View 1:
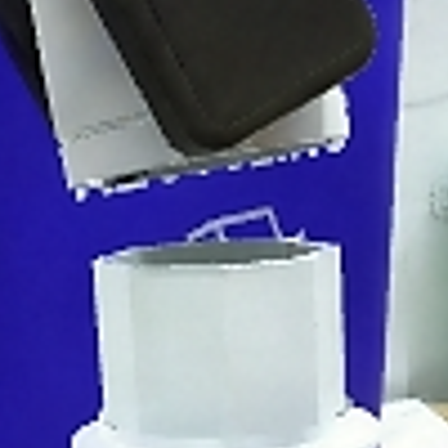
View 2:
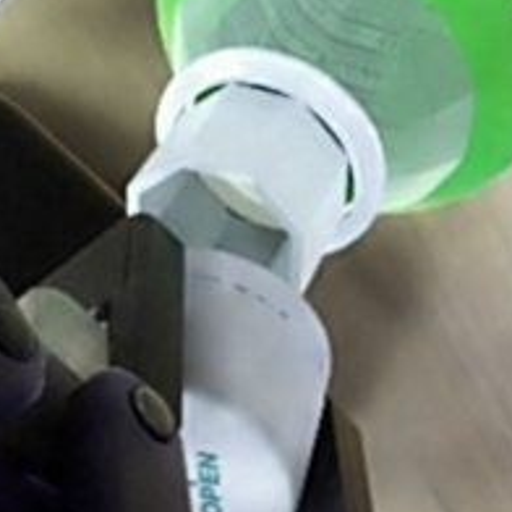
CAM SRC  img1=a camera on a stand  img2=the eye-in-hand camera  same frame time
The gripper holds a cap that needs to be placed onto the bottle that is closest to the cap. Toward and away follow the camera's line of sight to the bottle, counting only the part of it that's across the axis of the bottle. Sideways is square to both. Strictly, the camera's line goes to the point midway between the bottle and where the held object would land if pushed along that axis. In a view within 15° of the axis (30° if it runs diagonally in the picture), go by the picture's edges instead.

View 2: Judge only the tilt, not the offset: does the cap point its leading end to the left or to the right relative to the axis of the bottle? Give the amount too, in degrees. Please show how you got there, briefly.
Leading end at (209, 341)
10 mm back along its center line: (187, 405)
If it were straight, that would be at (175, 399)
The difference has a component of 14.0 px to the right
At about 8.78 px/mm, that's 14.0 / 8.78 = 1.6 mm
Its tail end leans asin(1.6 / 10) = 9° that way, so its leading end points to the left
Answer: left, 9°
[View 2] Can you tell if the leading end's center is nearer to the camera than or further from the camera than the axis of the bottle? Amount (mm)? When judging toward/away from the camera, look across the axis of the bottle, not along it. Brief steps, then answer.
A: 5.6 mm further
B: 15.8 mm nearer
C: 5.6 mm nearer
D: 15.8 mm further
View 2: leading end at (209, 341), bottle at (212, 242)
View 1: leading end at (209, 165), bottle at (217, 253)
Let g be the gap along the axis, d the offset away from view 2's camera, and s the offset to the right in view 2
s ≈ 5.9 mm
In view 2 it looks 9.8 mm out along the axis: 0.71 g + 0.71 d - 0.01 s = 9.8
In view 1 it looks 9.1 mm out along the axis: 0.99 g + 0.08 d + 0.08 s = 9.1
Solving: g = 8.3 mm, d = 5.6 mm
Answer: A
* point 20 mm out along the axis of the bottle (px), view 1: (206, 45)
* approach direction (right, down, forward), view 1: [0.05, 0.96, 0.28]
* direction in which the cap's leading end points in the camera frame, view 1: [0.18, 0.97, 0.19]
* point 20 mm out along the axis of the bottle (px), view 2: (143, 352)
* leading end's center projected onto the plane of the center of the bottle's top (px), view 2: (235, 296)
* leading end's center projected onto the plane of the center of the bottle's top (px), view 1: (213, 244)
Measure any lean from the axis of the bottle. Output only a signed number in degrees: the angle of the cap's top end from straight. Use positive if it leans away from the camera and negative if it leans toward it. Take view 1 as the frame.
5
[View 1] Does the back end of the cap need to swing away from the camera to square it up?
No
